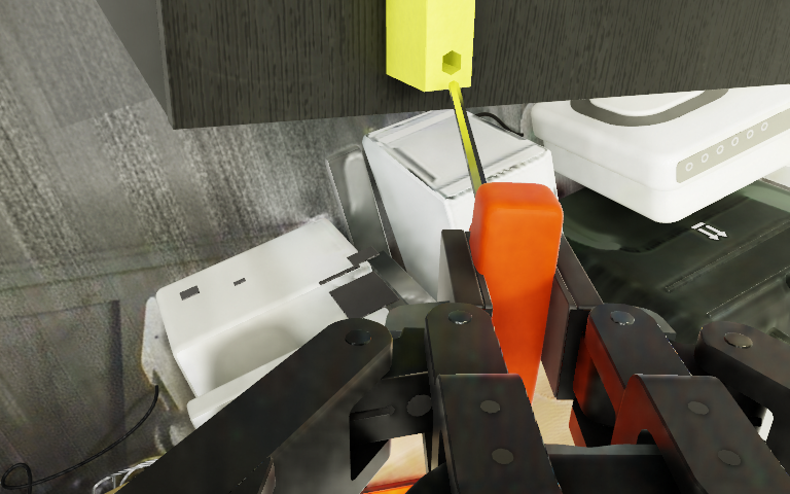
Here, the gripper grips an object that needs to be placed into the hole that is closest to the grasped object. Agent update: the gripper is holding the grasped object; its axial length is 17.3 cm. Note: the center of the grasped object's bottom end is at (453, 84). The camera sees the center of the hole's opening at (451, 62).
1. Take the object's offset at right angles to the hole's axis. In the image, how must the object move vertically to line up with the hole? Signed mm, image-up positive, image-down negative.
+8.2 mm
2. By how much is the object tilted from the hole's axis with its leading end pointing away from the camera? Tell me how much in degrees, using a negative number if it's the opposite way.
21.6
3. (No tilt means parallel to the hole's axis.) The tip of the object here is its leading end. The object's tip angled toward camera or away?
away
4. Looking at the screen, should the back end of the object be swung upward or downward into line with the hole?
upward
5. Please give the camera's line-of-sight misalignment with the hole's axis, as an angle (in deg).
31.8
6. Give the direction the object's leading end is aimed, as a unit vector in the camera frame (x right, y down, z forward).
[0.00, -0.53, 0.85]
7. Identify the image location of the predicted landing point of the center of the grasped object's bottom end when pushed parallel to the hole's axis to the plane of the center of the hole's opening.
(446, 82)
